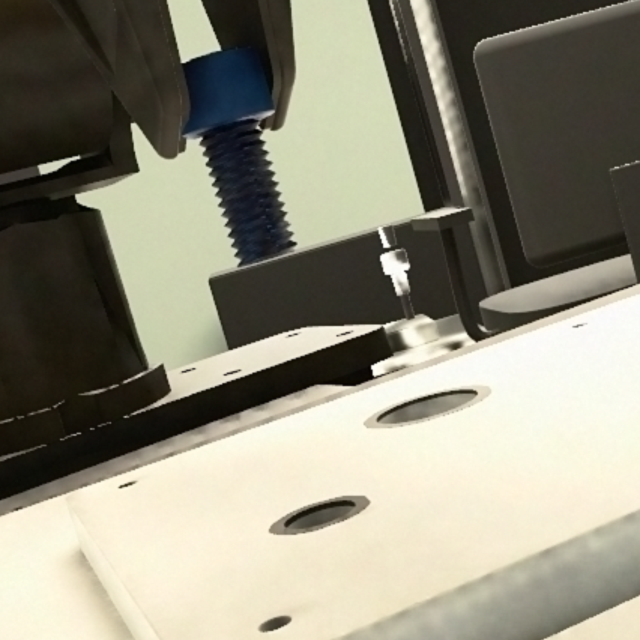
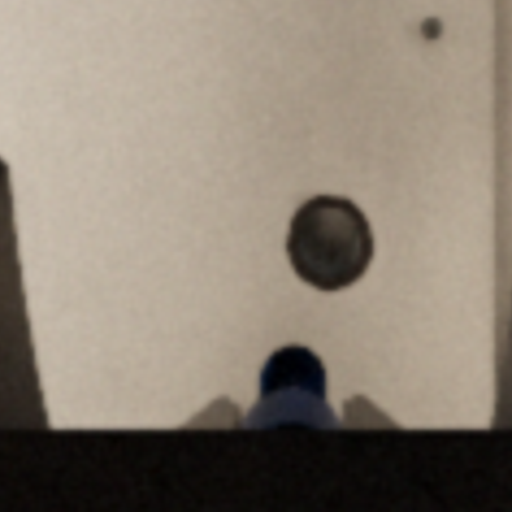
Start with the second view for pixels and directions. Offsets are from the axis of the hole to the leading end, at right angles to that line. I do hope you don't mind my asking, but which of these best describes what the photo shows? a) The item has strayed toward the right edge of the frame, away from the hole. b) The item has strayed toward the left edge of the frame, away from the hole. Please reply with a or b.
b

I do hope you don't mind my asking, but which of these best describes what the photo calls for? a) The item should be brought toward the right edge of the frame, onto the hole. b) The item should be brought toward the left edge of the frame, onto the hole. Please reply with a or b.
a

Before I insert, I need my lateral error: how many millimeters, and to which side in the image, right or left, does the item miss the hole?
4.5 mm, left

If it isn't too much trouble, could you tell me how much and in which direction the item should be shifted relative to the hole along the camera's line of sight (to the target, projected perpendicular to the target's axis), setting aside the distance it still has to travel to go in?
5.8 mm toward the camera

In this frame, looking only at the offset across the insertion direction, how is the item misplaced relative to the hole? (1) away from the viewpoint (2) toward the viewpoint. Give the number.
1

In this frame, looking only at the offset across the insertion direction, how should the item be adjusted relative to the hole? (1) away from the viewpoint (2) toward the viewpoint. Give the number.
2
